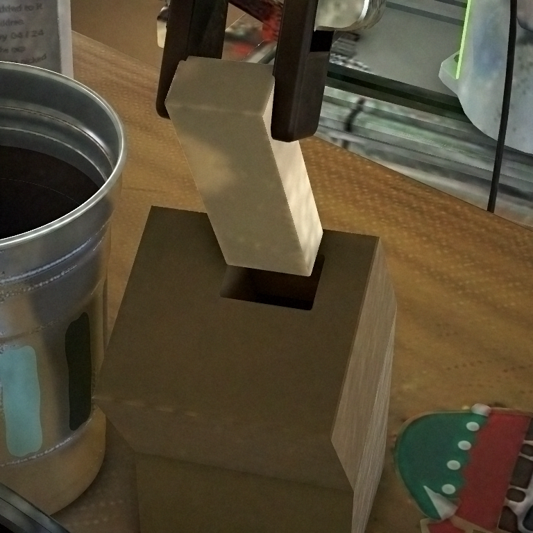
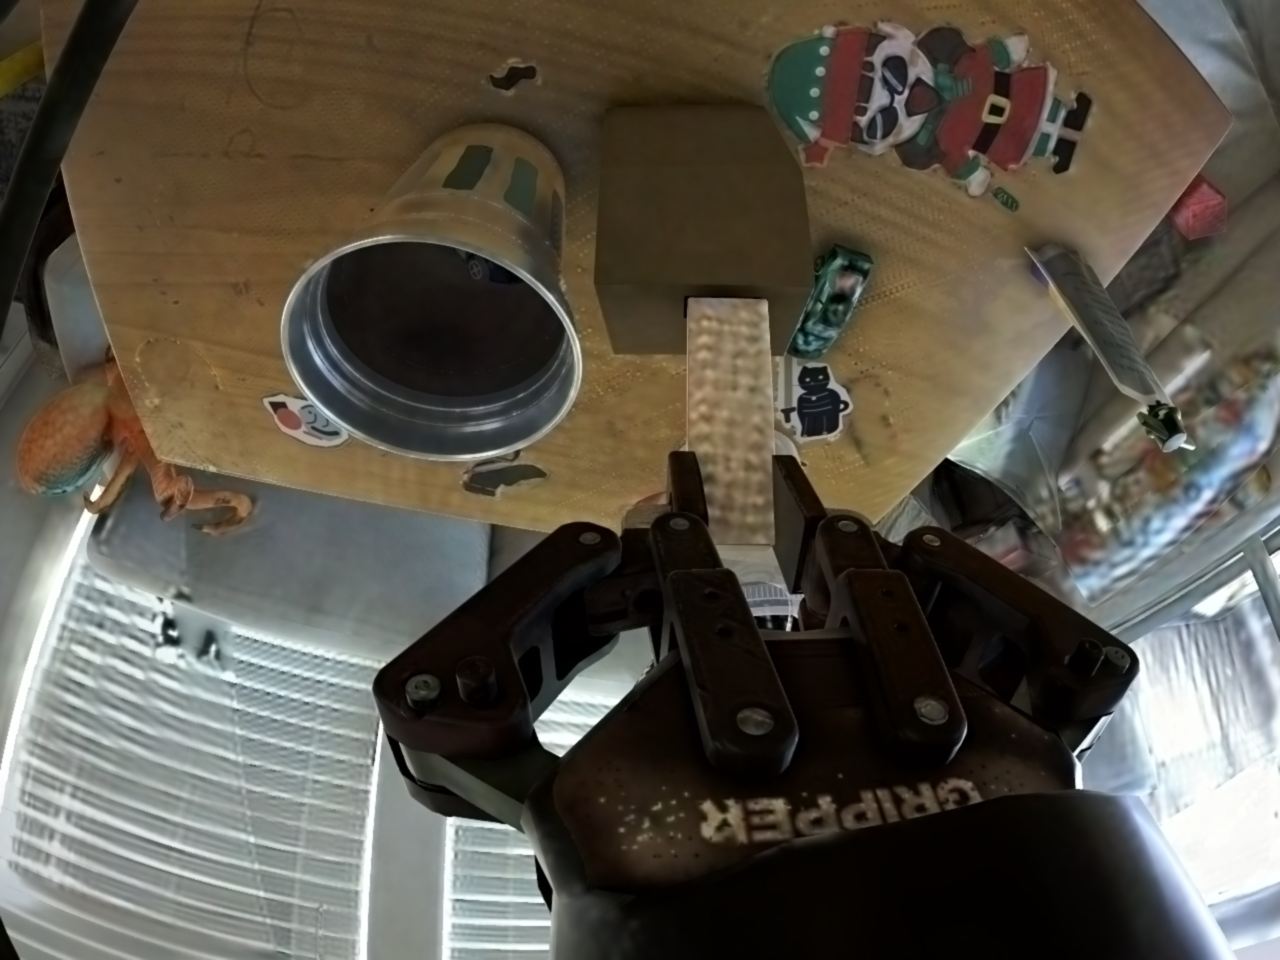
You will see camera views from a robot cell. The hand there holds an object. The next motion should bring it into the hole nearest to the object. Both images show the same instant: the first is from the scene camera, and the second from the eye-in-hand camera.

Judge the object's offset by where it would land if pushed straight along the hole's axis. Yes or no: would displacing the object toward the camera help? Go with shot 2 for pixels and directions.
No

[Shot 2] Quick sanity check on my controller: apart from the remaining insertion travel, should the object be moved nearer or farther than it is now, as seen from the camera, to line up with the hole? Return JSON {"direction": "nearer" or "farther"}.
{"direction": "farther"}

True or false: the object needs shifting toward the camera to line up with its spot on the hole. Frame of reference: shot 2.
False

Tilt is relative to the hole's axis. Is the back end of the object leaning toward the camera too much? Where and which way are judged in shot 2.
Yes

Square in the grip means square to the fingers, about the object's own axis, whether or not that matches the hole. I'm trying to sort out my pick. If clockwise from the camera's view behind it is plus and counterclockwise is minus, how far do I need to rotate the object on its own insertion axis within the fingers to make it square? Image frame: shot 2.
5°

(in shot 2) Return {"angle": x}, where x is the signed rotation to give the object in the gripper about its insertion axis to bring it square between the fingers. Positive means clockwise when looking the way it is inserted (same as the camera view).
{"angle": 5}

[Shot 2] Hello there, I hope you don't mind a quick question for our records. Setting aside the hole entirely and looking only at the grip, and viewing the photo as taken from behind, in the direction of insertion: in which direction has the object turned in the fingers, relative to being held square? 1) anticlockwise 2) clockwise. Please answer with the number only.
1
